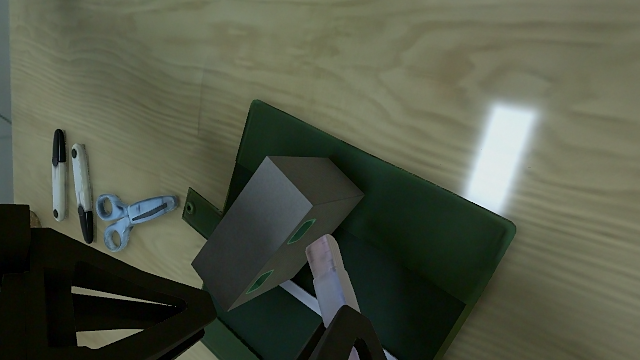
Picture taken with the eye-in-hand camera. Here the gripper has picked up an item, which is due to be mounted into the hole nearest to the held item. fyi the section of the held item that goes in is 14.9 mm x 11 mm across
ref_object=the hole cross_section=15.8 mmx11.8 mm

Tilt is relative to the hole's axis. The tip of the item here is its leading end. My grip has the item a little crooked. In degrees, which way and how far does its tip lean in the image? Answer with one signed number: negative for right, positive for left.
-22°

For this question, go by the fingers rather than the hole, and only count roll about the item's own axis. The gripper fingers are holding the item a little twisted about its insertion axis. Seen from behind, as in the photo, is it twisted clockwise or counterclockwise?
Clockwise

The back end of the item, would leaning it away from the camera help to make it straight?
Yes

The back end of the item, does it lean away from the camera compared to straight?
No

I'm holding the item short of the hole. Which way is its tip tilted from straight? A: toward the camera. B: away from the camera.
B

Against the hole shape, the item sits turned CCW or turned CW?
CW

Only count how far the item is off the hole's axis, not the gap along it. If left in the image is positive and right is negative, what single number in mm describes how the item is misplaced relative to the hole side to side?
-3 mm
